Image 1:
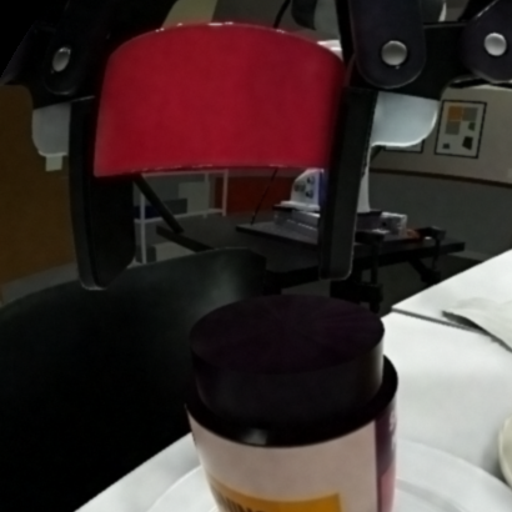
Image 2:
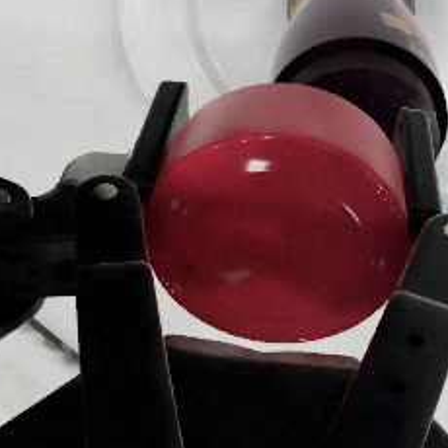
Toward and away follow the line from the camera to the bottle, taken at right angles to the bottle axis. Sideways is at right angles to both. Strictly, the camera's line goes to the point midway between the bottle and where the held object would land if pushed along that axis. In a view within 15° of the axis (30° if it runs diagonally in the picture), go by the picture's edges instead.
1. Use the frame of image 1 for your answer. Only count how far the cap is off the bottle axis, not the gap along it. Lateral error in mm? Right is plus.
-15.9 mm
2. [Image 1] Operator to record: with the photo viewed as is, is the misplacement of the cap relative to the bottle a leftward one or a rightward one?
Leftward
